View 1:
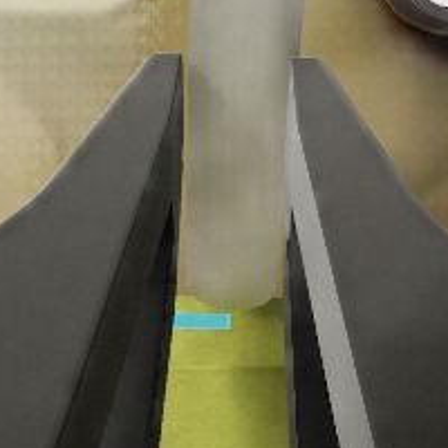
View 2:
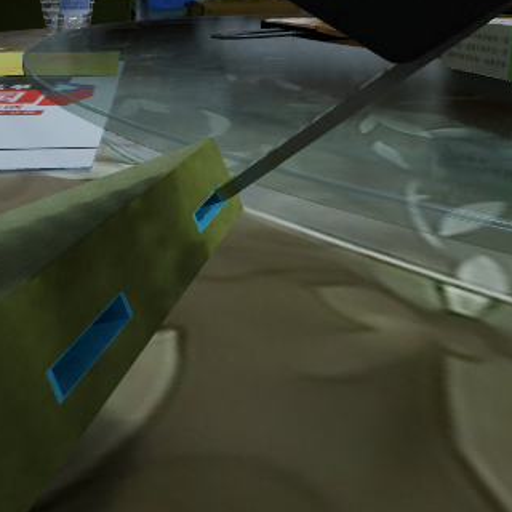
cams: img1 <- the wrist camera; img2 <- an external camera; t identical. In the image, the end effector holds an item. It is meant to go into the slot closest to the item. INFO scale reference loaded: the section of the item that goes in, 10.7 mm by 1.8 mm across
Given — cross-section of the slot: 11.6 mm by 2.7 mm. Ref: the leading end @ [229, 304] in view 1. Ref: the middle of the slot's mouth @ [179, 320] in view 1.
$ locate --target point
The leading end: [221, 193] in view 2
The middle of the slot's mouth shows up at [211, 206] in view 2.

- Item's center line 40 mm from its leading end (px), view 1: [241, 76]
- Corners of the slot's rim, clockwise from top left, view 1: [134, 312], [225, 314], [225, 328], [133, 325]
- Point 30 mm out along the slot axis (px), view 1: [179, 123]
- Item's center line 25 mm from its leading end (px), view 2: [372, 88]
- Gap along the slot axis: 5.6 mm
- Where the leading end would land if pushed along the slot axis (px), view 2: [188, 203]
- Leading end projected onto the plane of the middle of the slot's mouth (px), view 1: [229, 337]

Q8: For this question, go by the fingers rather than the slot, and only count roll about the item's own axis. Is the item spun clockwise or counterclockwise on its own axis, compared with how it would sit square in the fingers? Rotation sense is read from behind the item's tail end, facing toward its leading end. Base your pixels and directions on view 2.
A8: Clockwise

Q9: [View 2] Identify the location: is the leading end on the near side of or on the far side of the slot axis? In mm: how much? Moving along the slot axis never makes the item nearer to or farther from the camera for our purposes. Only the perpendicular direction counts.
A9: Near side, 6.8 mm

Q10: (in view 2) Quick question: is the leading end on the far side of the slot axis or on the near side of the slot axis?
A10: Near side

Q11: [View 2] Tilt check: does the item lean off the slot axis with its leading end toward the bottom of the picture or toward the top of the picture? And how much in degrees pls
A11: Down, 15°

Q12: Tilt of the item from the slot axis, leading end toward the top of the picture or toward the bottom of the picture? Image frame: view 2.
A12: Down

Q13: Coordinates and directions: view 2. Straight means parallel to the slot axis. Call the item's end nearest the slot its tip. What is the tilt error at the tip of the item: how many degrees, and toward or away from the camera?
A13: 5° away from the camera

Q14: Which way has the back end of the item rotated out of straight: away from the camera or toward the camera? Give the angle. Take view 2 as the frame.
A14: Toward the camera, 5°

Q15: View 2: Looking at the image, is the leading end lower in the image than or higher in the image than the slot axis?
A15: Higher

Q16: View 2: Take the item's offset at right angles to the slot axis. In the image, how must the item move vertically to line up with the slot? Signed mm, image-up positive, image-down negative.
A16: -1.4 mm

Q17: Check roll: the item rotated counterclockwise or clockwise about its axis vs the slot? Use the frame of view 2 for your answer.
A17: Clockwise

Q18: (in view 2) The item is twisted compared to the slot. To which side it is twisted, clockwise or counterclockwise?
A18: Clockwise

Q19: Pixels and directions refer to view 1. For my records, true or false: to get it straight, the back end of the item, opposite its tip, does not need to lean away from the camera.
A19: False

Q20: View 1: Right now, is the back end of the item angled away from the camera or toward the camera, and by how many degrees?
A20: Toward the camera, 16 degrees
